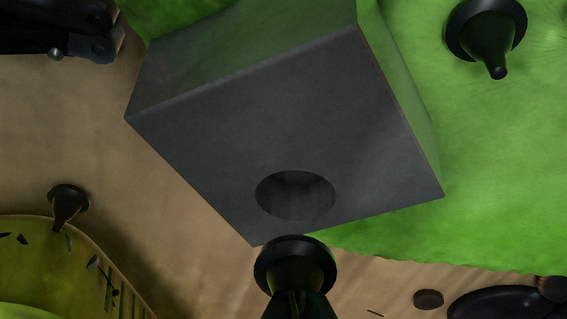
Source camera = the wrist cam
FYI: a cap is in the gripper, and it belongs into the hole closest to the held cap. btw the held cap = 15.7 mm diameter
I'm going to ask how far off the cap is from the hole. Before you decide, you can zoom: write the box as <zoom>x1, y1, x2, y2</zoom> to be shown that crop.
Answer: <zoom>170, 79, 410, 319</zoom>
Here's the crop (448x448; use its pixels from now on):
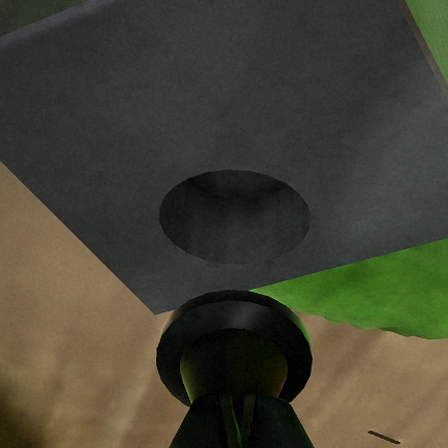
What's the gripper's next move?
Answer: Swing the cap's back end 17° away from the viewer, pivoting on its leading end. Move the cap 0.7 mm away from the viewer. Then slide it straight in.
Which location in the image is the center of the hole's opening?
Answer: (234,219)
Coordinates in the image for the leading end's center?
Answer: (234,344)
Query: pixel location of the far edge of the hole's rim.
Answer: (232,264)
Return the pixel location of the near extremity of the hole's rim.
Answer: (236,169)
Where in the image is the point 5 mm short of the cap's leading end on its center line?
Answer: (233,378)
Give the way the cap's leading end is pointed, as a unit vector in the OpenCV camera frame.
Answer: [0.04, -0.51, 0.86]
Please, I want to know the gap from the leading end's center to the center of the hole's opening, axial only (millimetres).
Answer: 16.9 mm
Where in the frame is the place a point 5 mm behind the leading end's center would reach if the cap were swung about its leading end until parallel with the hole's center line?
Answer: (232,387)
